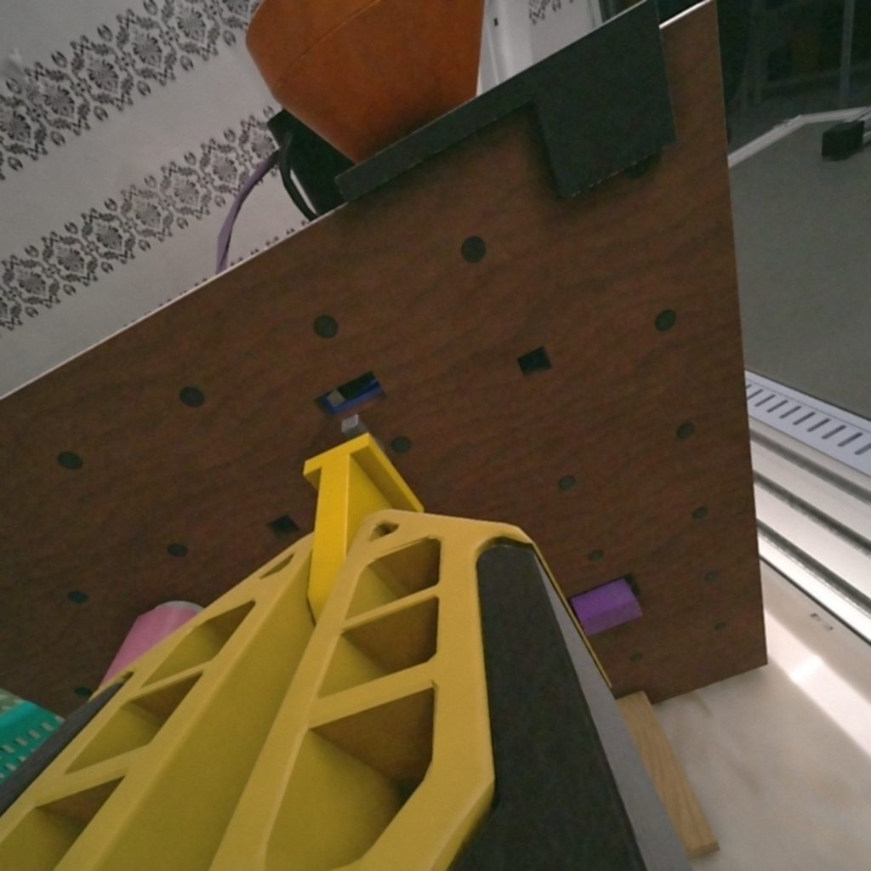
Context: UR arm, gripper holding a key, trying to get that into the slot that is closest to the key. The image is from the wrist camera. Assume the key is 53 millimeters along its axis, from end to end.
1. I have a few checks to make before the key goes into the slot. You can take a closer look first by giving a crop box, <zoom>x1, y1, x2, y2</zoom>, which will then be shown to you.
<zoom>260, 310, 490, 540</zoom>
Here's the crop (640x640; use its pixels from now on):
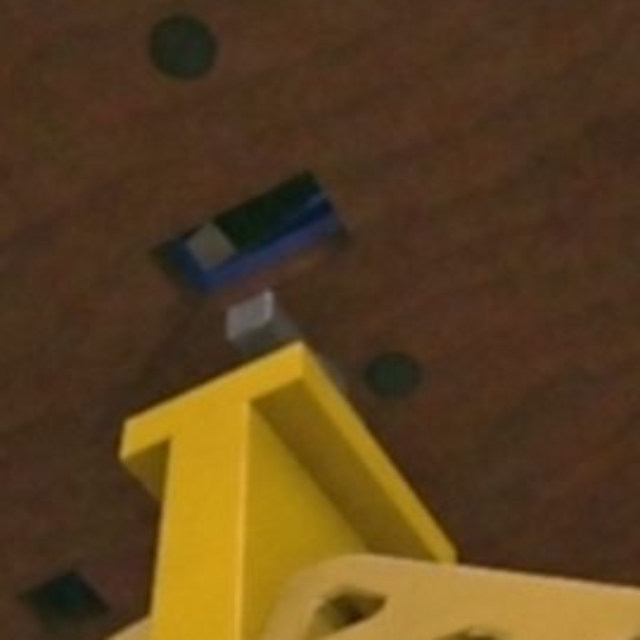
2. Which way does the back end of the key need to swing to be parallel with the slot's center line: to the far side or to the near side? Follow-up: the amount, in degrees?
near side, 5°
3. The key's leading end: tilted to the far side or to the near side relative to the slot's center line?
near side
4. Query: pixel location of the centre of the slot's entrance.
[252, 247]
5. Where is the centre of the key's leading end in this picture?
[298, 366]
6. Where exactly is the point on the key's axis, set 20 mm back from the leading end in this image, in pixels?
[300, 540]
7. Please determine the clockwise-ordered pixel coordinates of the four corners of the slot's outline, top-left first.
[147, 252], [309, 171], [354, 243], [197, 320]
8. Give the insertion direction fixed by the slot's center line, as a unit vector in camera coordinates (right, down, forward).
[-0.12, -0.53, 0.84]
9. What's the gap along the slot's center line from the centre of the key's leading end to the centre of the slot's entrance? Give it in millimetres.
21.9 mm
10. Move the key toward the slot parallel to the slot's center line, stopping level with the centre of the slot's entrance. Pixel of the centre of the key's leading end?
[299, 245]
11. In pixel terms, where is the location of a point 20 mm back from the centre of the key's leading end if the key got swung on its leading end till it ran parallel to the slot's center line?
[297, 521]
